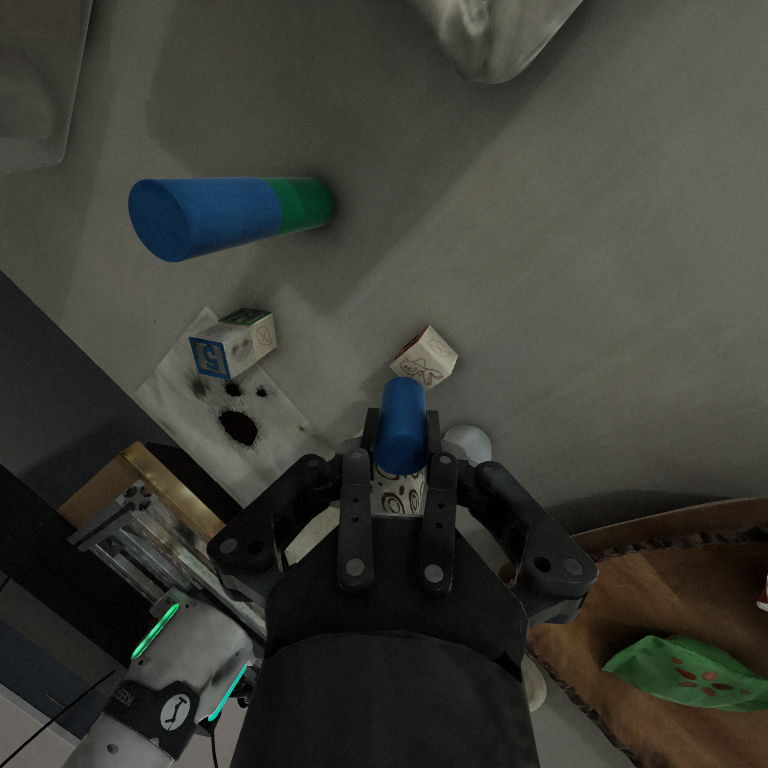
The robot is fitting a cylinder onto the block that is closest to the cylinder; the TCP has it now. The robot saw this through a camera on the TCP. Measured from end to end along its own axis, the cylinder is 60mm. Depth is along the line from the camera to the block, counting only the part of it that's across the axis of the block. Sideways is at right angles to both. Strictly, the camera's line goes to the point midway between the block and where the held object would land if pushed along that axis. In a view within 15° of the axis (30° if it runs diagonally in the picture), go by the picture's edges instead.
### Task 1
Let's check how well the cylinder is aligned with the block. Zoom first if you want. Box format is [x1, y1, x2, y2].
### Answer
[310, 300, 470, 460]
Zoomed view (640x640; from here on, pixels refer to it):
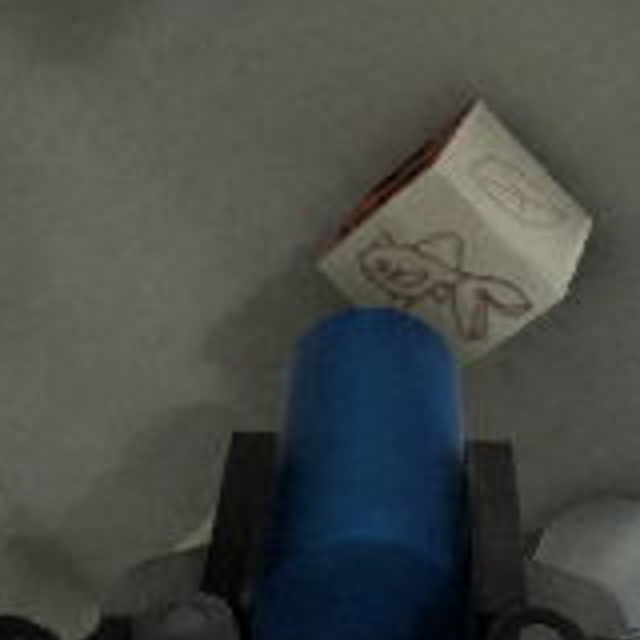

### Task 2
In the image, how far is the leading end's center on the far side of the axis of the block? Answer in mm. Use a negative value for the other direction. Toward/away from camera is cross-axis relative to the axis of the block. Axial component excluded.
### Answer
19

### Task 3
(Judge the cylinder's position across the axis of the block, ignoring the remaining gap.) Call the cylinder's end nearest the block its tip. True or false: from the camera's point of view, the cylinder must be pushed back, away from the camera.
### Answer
False

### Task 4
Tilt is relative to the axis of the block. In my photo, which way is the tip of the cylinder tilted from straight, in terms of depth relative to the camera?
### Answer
Away from the camera

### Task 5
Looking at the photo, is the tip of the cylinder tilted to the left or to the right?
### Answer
To the left.

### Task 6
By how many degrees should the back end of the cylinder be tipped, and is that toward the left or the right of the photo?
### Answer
14.5°, toward the left.
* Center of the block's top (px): [434, 281]
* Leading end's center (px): [371, 380]
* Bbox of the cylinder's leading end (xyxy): [285, 304, 459, 451]
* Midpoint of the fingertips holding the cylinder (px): [370, 488]
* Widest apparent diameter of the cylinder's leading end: 174 px
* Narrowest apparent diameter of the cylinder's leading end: 146 px
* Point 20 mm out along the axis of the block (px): [400, 341]
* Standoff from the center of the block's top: 7 mm
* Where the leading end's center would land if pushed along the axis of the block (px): [383, 359]
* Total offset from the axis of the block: 19 mm
